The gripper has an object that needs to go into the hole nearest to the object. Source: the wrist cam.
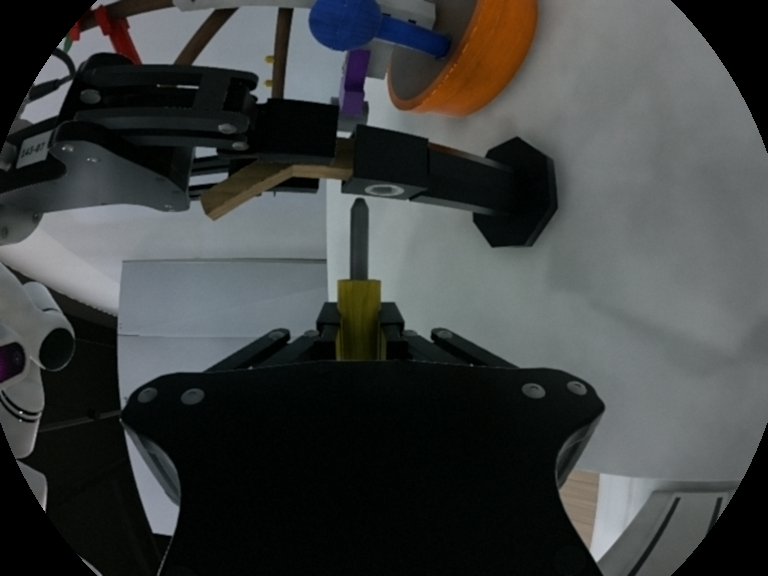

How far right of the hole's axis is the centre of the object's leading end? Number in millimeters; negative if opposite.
-8
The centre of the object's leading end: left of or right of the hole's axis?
left
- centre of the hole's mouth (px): (384, 190)
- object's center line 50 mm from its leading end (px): (359, 342)
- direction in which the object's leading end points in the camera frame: [0.01, -1.00, -0.08]
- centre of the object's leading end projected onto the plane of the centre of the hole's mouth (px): (360, 186)
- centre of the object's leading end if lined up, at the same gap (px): (384, 201)
